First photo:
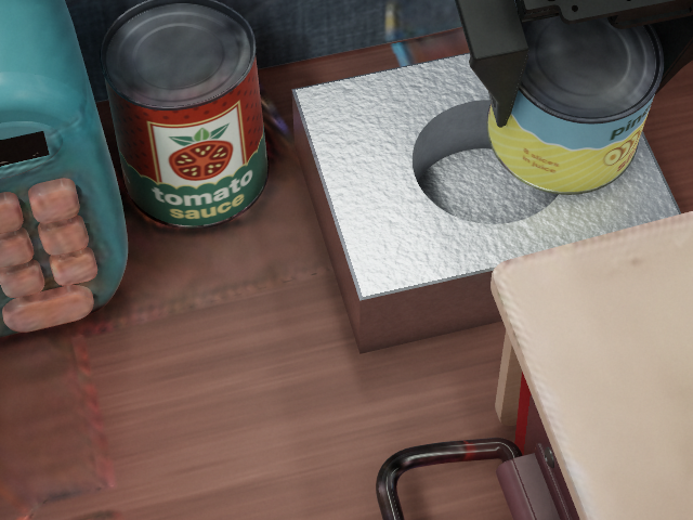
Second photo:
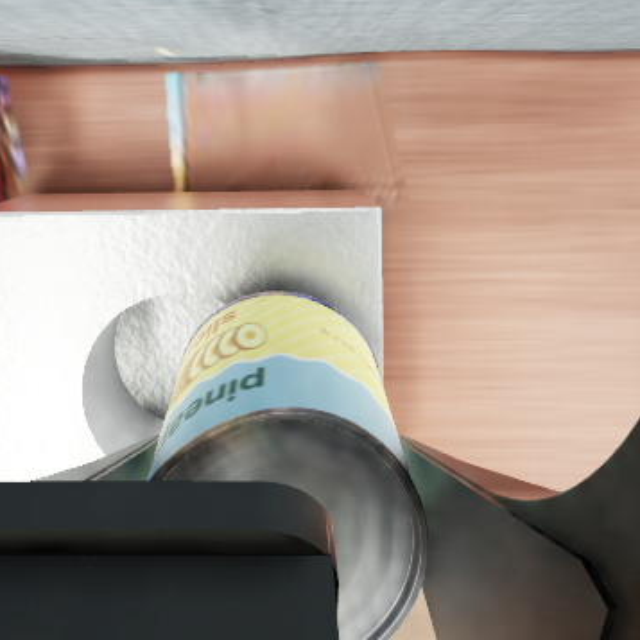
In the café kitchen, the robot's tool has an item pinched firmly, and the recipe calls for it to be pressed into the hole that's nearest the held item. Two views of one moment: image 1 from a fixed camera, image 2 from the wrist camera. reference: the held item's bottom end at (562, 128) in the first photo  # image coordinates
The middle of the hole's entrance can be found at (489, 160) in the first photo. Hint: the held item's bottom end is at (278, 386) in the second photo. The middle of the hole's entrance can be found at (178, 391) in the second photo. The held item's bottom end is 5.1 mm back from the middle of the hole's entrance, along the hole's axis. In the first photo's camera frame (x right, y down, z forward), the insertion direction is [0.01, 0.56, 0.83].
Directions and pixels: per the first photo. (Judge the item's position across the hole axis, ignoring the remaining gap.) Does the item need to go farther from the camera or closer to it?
Closer to the camera, by 17.6 mm.
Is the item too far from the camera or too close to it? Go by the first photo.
Too far from the camera, by 17.6 mm.
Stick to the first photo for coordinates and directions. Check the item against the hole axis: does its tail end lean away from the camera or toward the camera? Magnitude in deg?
Toward, 6°
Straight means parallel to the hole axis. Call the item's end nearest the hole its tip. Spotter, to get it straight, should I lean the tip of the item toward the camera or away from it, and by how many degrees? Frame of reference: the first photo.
Toward the camera, 6°
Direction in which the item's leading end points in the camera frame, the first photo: [-0.03, 0.46, 0.89]
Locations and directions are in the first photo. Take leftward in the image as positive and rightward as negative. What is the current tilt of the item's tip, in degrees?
3°
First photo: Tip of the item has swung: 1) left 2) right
1
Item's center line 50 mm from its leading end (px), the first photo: (581, 61)
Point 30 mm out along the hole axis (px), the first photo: (494, 114)
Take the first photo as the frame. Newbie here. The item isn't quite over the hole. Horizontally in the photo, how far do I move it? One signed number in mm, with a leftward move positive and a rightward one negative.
+28.5 mm
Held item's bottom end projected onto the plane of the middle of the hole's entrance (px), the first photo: (561, 136)
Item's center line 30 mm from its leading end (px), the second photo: (277, 460)
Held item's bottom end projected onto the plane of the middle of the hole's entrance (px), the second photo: (278, 378)
